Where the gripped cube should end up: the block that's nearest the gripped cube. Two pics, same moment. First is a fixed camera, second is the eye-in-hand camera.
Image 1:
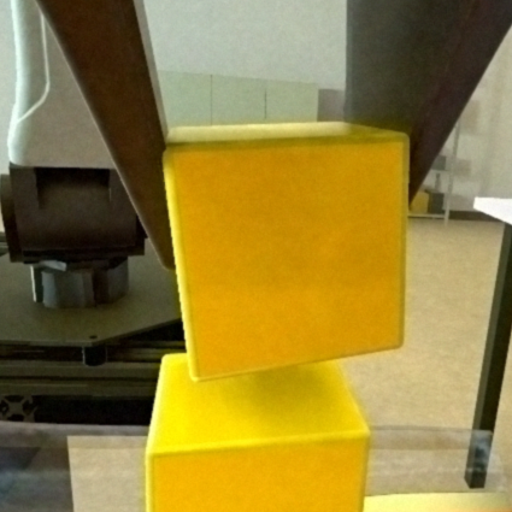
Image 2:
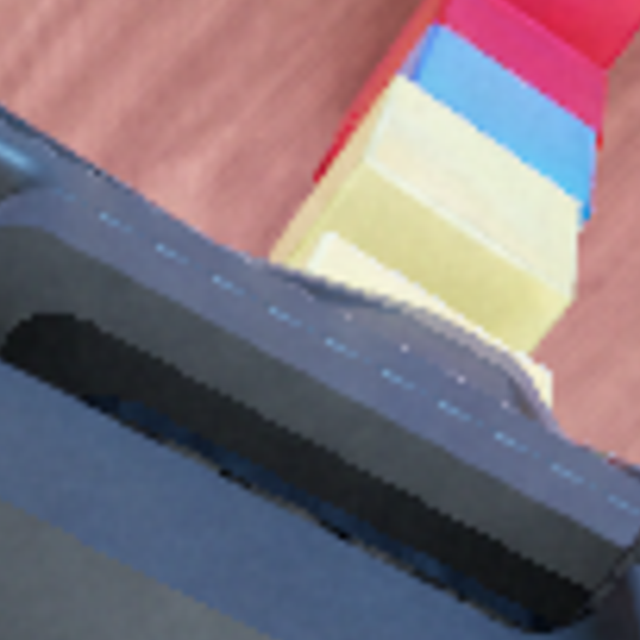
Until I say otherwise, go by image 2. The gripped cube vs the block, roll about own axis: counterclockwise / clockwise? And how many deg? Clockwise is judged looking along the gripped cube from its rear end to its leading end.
Counterclockwise, 2°

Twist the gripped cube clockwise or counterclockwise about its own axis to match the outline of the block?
Clockwise

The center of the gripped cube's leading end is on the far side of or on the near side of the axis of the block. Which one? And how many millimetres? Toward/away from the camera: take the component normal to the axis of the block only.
Far side, 4.6 mm

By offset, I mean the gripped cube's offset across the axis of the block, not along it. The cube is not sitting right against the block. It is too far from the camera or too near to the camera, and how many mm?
Too far from the camera, by 4.6 mm.

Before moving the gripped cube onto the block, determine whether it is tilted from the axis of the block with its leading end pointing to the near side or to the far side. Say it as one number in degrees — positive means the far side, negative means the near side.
6

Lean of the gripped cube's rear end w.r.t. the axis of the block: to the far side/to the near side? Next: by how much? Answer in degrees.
Near side, 6°
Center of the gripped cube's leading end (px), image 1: [285, 321]
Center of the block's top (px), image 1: [256, 387]
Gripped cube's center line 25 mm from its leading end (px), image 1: [275, 161]
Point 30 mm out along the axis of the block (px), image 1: [261, 199]
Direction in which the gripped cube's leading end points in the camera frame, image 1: [0.02, 0.94, 0.33]
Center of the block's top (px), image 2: [394, 327]
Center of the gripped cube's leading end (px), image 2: [370, 404]
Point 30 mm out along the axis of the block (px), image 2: [356, 456]
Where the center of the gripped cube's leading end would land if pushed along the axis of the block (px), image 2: [383, 361]
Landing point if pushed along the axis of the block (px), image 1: [283, 381]
